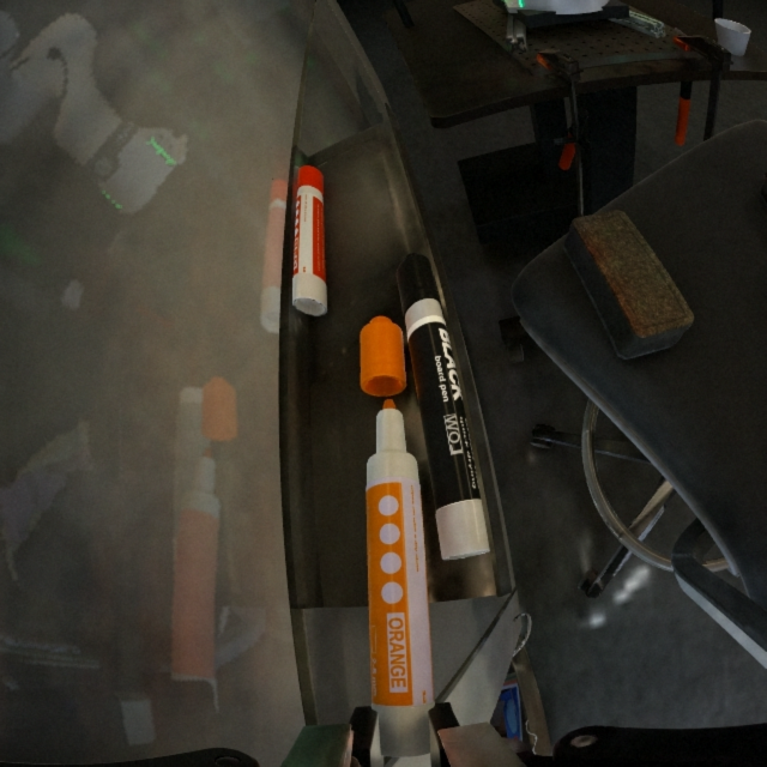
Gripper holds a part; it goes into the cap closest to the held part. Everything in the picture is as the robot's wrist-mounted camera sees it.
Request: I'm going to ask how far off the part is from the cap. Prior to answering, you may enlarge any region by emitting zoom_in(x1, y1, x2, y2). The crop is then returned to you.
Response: zoom_in(310, 320, 490, 500)
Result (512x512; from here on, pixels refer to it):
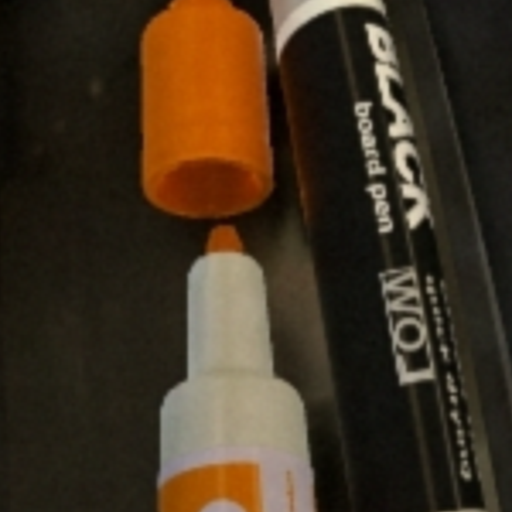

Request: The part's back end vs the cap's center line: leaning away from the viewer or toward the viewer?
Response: toward

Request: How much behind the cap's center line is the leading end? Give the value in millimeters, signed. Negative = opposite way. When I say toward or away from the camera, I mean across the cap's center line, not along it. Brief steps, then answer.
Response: Leading end at x=223, y=228, cap at x=207, y=189
Gap along the axis ≈ 8.4 mm
Pushed straight in, it lands at x=221, y=171
Its miss has a component of 17.4 px toward the viewer
Scale that way ≈ 3.5 px/mm
Offset = 17.4 / 3.5 = 5.0 mm
Answer: -5.0

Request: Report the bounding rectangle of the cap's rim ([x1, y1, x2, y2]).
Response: [157, 164, 259, 212]

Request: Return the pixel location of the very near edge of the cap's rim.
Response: x=206, y=164

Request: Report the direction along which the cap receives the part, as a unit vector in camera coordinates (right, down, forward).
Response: [-0.02, -0.88, 0.47]

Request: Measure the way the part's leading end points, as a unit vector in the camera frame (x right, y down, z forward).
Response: [-0.02, -0.78, 0.62]

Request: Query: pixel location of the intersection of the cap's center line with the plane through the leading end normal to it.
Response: x=209, y=245

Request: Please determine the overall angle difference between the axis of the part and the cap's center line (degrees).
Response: 10
